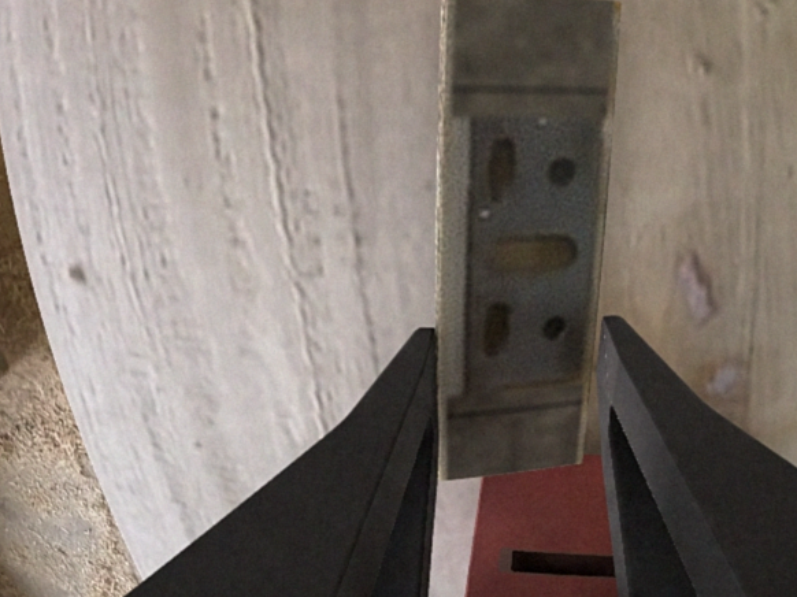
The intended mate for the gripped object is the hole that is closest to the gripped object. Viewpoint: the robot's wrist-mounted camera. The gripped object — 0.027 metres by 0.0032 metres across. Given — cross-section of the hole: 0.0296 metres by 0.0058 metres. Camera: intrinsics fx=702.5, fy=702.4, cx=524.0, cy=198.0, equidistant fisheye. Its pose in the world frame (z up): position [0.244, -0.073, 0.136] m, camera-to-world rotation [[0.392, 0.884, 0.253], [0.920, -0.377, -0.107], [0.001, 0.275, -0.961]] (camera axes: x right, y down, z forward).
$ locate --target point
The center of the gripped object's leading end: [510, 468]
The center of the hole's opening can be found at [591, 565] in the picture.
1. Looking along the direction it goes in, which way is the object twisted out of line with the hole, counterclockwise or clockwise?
It's twisted 18.3° counterclockwise out of line.
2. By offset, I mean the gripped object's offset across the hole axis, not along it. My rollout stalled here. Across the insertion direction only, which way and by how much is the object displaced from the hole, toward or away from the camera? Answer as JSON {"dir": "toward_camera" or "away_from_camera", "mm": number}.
{"dir": "away_from_camera", "mm": 7.2}
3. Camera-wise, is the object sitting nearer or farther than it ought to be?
farther
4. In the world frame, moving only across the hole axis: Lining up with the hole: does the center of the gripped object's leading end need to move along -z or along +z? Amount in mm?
9.1 mm +z
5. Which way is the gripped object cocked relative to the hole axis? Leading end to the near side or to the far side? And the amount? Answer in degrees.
0.9° to the near side
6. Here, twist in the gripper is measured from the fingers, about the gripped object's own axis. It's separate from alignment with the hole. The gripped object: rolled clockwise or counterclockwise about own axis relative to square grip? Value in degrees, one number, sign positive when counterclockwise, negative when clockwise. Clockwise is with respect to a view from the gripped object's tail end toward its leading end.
14.7
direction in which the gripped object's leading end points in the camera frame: [-0.05, 0.97, 0.26]
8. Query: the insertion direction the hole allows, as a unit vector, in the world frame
[0.89, -0.46, 0.00]
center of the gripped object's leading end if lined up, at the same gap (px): [602, 504]
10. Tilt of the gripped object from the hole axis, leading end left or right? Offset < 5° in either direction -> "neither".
neither
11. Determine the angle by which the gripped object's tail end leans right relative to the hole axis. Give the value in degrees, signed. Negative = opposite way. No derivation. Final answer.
-1.6
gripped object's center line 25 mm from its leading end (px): [516, 349]
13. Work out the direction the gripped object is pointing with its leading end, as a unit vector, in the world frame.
[0.90, -0.44, 0.02]
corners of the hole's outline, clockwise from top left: [512, 550], [667, 557], [671, 578], [510, 571]
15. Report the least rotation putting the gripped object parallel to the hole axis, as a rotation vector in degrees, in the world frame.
[0, 1, -1]
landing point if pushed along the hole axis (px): [505, 529]
